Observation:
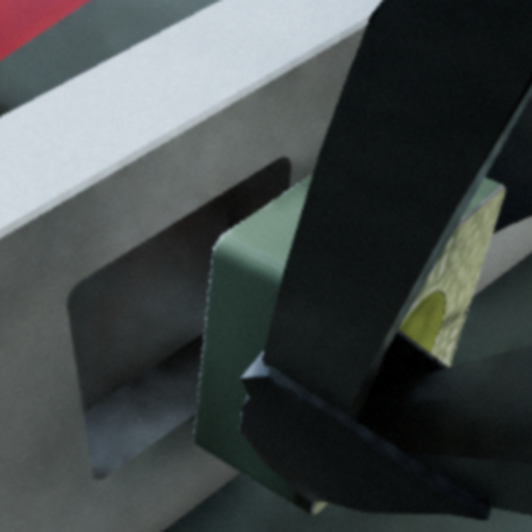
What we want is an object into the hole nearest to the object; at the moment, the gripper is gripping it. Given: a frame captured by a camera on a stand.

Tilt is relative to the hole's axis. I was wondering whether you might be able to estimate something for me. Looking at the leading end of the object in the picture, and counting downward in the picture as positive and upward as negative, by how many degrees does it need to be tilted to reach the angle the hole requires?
-6°

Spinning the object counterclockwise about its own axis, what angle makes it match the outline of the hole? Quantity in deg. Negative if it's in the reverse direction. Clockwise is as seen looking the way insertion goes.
8

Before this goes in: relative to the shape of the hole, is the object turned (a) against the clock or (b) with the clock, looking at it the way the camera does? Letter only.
b

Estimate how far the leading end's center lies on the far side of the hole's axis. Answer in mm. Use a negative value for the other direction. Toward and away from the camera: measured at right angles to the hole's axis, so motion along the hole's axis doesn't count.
7.0

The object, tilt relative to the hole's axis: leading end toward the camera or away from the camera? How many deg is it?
Toward, 6 degrees

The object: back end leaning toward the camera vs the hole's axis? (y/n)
No
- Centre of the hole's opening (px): (188, 325)
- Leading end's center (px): (280, 292)
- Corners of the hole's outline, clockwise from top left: (64, 290), (292, 149), (281, 352), (94, 485)
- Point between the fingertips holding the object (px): (339, 327)
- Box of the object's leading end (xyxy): [189, 128, 374, 449]
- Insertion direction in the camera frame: [-0.61, -0.52, 0.60]
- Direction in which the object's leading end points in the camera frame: [-0.72, -0.46, 0.53]
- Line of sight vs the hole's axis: 57 degrees
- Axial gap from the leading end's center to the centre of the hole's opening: 5.3 mm
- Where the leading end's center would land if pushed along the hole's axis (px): (253, 275)
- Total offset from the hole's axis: 13.3 mm
